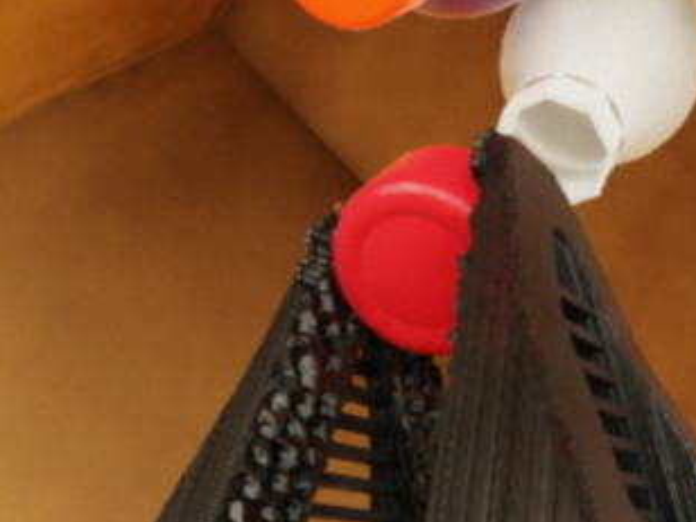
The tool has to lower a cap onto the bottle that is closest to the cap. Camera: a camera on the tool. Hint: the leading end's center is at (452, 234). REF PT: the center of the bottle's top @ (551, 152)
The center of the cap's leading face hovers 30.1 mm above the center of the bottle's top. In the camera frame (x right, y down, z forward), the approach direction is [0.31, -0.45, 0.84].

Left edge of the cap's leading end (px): (369, 219)
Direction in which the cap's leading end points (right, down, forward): [0.34, -0.37, 0.86]
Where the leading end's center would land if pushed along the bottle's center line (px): (503, 160)

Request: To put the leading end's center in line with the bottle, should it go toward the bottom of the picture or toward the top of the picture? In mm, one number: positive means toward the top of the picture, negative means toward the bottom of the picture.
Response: 2.9

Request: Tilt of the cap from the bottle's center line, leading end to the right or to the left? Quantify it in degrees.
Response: Right, 2°

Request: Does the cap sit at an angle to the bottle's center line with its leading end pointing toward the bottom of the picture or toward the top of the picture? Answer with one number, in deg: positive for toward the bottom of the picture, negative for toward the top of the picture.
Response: 4

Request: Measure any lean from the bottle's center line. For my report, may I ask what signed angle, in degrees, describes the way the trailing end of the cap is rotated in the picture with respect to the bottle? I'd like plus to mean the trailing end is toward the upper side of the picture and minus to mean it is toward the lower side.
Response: +4°
